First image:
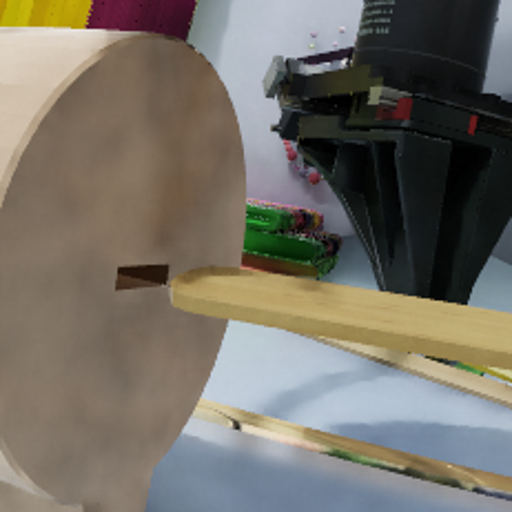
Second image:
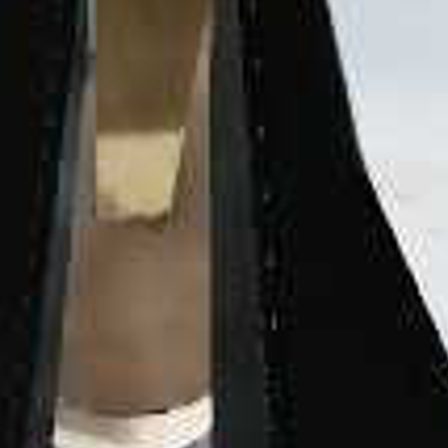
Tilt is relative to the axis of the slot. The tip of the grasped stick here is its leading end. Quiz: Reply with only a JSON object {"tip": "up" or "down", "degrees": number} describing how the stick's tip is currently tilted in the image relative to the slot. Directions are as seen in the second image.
{"tip": "up", "degrees": 3}
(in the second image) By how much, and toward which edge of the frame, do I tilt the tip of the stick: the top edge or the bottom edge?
3° toward the bottom edge
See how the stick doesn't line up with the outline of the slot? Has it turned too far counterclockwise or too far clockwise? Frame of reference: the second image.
counterclockwise
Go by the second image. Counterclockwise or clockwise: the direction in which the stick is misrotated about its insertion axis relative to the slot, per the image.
counterclockwise
